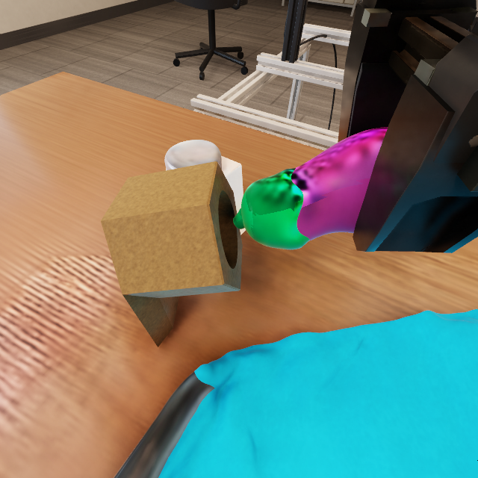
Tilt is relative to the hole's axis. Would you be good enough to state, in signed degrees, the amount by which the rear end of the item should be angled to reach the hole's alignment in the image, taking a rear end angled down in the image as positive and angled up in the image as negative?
+4°
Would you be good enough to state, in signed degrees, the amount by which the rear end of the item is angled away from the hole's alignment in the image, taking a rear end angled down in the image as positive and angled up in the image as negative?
-4°
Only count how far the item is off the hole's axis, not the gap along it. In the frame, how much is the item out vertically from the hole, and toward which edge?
2.3 mm, toward the top edge
